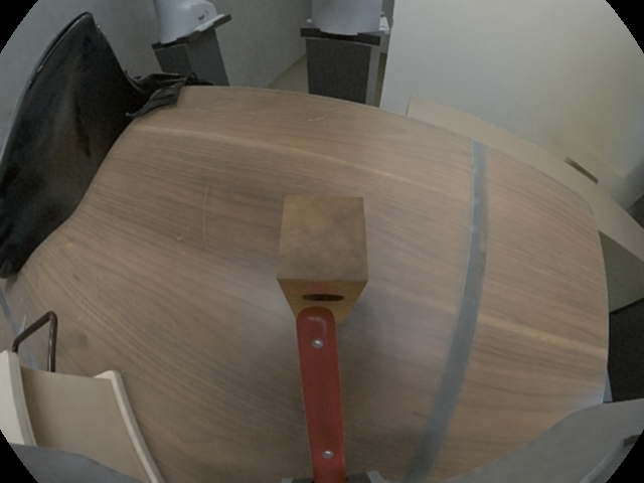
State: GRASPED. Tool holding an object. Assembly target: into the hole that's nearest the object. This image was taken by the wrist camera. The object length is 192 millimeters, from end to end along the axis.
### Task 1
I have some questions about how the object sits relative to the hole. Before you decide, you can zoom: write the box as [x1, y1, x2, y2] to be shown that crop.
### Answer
[220, 270, 390, 440]
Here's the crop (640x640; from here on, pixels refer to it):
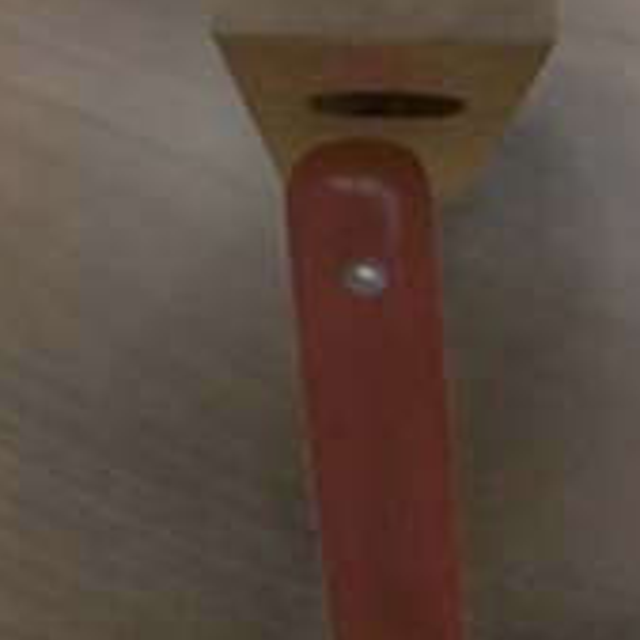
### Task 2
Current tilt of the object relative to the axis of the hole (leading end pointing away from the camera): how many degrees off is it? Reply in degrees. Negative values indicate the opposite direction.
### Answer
-1
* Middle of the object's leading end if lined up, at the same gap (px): (386, 128)
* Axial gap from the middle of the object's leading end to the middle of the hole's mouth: 3 mm
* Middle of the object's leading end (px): (353, 139)
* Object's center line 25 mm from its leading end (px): (370, 351)
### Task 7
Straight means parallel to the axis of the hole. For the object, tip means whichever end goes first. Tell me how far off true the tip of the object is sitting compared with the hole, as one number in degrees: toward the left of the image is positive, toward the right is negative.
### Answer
6°
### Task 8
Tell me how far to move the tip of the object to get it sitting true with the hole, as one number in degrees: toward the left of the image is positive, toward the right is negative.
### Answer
-6°
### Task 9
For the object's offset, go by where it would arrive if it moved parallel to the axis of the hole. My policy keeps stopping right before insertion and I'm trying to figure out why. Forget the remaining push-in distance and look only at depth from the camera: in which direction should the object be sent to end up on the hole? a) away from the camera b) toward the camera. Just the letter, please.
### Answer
b
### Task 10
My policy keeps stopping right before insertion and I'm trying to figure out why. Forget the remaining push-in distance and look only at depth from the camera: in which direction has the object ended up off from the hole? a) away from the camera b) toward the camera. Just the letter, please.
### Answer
a
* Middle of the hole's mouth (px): (386, 105)
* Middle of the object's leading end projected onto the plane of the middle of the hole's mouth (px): (354, 116)
